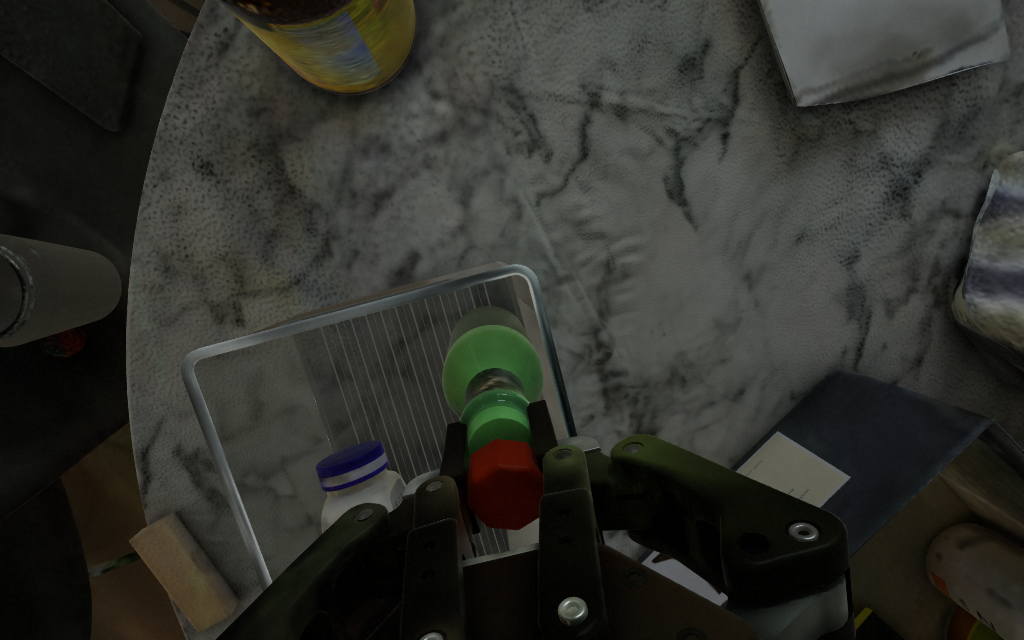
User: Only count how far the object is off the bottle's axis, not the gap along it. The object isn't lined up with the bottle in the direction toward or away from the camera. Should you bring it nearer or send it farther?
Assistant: Nearer
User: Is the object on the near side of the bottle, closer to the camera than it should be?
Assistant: No
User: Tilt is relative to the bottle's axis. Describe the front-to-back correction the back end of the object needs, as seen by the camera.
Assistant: Leaning toward the camera
